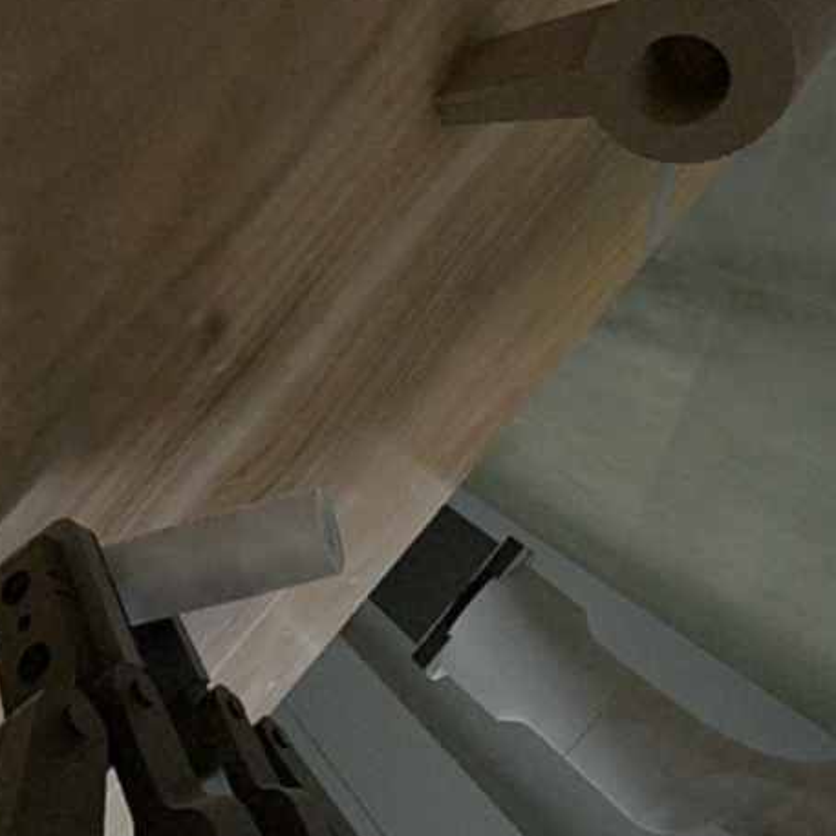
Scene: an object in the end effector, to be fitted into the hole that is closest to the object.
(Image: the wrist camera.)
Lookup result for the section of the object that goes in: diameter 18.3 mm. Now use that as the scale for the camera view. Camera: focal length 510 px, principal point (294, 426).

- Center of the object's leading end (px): (330, 529)
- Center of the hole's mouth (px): (675, 83)
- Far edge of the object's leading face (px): (337, 524)
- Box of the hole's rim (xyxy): [626, 34, 730, 126]
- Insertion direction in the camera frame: [0.65, -0.76, 0.04]
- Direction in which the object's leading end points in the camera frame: [0.93, -0.29, -0.21]
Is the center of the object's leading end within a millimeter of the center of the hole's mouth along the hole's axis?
No
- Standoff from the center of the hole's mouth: 121 mm
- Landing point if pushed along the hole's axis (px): (696, 91)
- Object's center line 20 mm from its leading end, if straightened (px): (266, 605)
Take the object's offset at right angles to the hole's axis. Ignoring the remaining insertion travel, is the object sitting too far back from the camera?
No.
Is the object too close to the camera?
Yes.
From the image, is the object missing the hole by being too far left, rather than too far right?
No
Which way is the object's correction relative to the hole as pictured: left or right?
Left
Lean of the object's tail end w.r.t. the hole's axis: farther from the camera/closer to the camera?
Farther
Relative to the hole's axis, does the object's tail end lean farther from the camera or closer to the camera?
Farther
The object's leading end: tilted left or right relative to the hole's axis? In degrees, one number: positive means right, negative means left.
33.9
